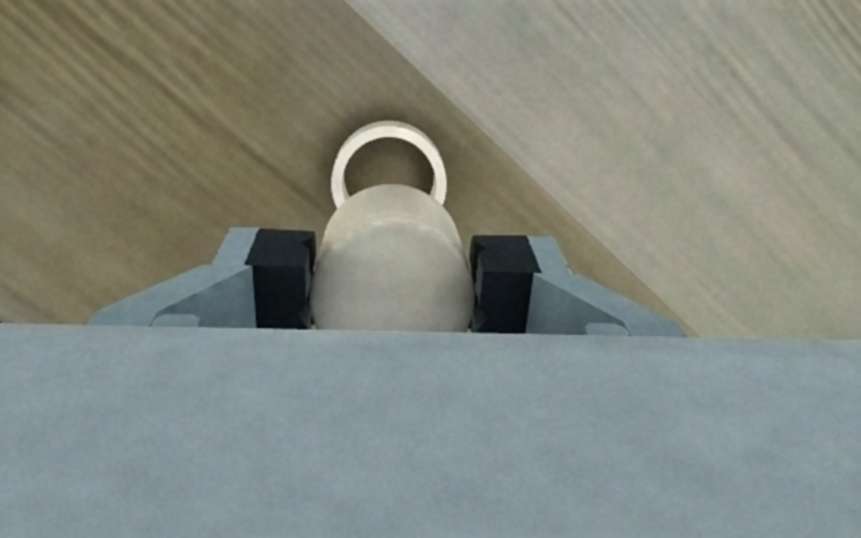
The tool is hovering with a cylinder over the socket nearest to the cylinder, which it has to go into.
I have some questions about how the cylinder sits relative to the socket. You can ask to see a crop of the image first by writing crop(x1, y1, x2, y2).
crop(270, 80, 580, 390)
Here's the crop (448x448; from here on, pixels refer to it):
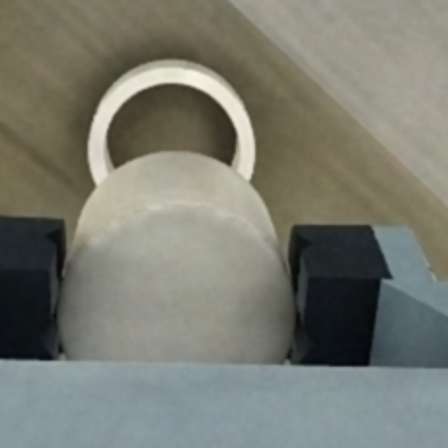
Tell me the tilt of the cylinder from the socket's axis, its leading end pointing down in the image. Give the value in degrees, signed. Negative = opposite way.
0.0
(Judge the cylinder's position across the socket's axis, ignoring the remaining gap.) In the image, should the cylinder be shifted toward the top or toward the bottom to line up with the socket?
Toward the bottom
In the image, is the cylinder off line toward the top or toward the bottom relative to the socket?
Toward the top
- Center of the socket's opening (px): (171, 152)
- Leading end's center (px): (175, 246)
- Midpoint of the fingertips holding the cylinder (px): (177, 266)
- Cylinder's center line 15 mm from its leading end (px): (176, 281)
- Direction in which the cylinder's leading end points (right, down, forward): [-0.06, -0.33, 0.94]
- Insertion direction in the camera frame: [-0.05, -0.33, 0.94]
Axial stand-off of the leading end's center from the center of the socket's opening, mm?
Hard to tell when looking along the axis: about 94 to 119 mm. A side view would help.
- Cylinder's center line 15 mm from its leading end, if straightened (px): (175, 281)
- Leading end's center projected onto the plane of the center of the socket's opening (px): (176, 120)
